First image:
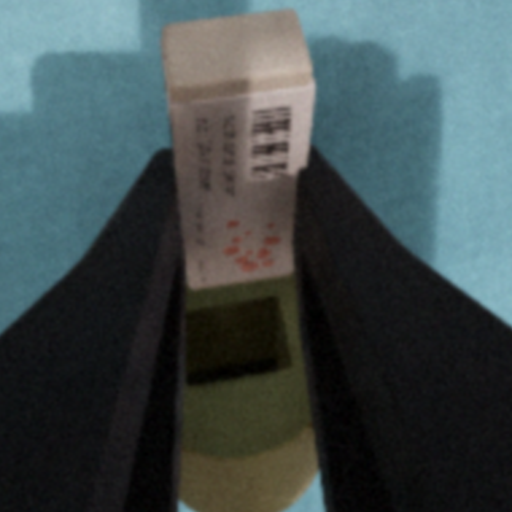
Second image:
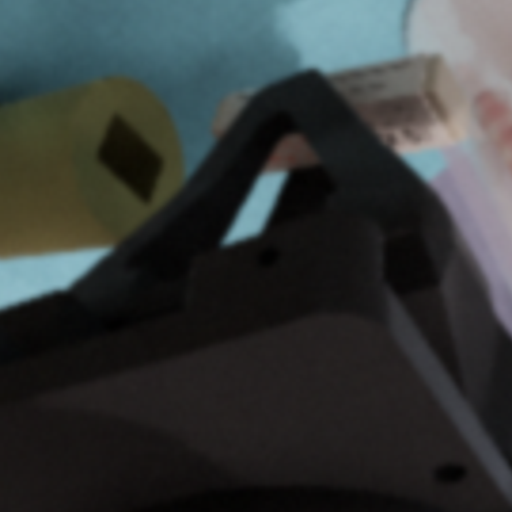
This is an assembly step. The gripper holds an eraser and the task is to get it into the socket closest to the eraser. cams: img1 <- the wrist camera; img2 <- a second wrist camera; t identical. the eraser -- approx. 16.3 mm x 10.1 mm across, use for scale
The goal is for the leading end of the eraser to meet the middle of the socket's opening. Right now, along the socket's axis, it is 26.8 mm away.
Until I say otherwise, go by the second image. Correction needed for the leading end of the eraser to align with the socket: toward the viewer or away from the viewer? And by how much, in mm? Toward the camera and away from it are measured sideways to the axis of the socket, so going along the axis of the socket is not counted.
toward, 3 mm
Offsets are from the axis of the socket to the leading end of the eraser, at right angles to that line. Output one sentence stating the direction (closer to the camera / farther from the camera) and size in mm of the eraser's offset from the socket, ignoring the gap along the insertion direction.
The eraser is 3 mm farther from the camera.
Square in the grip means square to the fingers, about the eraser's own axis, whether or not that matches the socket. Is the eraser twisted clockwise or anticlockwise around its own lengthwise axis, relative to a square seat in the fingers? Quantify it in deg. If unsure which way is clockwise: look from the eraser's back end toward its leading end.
anticlockwise, 7°
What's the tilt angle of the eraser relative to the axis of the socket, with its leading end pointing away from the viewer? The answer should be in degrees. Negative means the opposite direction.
-1
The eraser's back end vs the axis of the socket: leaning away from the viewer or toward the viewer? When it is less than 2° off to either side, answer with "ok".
ok
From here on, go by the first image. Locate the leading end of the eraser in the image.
(237, 256)
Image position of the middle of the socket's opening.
(231, 340)
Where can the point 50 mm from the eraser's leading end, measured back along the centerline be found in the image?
(235, 49)
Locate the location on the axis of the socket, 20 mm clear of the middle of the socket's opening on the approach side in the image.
(228, 291)
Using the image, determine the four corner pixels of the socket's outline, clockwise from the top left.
(172, 313), (278, 295), (293, 367), (182, 388)
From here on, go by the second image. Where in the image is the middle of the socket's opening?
(131, 159)
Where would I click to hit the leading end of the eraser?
(233, 137)
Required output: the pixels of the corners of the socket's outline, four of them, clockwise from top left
(114, 110), (164, 160), (148, 206), (95, 157)
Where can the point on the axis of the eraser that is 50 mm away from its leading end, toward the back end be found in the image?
(450, 97)
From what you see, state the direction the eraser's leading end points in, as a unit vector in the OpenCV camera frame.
[-0.81, 0.17, 0.57]
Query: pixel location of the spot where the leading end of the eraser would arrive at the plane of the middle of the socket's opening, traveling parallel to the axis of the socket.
(140, 155)
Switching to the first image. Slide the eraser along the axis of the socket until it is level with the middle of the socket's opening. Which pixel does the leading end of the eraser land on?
(240, 324)
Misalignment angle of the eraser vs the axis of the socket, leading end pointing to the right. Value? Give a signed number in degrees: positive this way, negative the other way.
-1
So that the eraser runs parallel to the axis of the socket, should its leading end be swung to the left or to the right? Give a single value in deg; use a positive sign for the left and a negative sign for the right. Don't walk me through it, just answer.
-1
